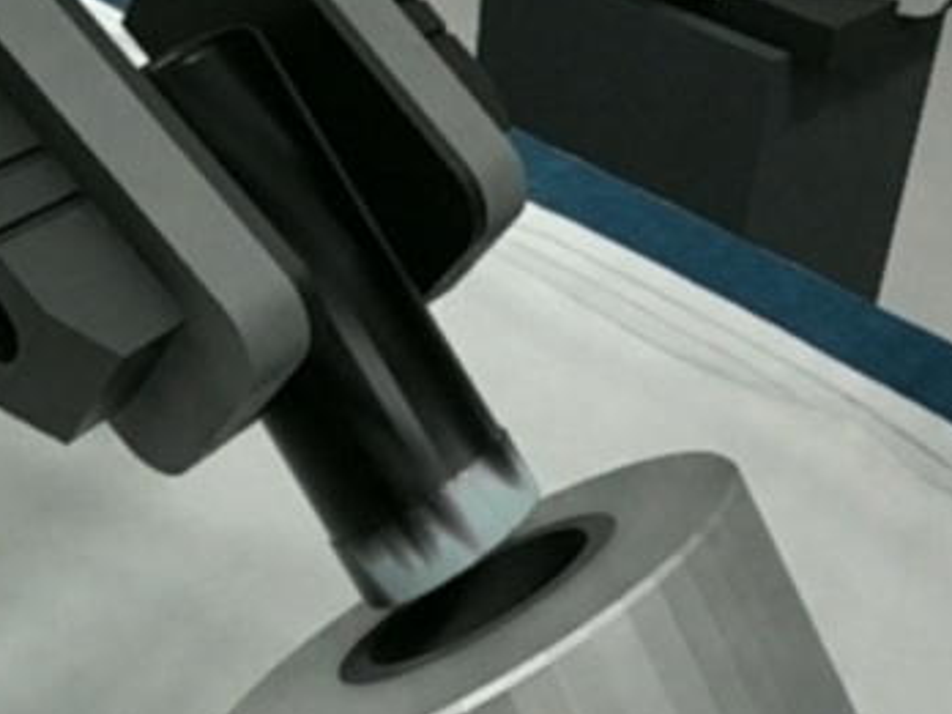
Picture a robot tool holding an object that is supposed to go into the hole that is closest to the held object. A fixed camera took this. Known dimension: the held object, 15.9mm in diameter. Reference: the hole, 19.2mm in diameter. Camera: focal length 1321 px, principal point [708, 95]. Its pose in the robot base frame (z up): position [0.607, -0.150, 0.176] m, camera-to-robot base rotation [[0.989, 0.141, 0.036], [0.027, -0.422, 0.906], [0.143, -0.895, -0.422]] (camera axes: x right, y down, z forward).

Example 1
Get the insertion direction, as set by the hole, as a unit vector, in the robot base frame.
[0.56, -0.38, -0.74]
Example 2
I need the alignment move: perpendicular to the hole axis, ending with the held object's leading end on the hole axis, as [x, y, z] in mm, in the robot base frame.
[0.2, -0.3, 0.3]
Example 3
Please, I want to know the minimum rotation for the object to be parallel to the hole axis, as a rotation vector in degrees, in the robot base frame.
[-3, 3, -4]
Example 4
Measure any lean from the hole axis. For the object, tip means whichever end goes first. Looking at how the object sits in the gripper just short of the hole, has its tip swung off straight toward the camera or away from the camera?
Its tip has swung 3° away from the camera.
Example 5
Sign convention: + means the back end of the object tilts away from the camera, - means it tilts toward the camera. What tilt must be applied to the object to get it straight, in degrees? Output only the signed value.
+3
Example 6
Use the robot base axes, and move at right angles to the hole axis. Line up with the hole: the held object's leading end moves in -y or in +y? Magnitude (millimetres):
-y, 0.3 mm
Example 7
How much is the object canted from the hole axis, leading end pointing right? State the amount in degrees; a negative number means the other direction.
5
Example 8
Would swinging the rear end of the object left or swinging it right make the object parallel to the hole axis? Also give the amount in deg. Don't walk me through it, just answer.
right, 5 deg
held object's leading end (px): [455, 546]
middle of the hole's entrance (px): [479, 592]
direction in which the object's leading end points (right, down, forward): [0.49, 0.87, 0.06]
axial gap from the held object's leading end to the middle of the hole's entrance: 4.1 mm
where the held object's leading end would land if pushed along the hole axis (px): [477, 592]
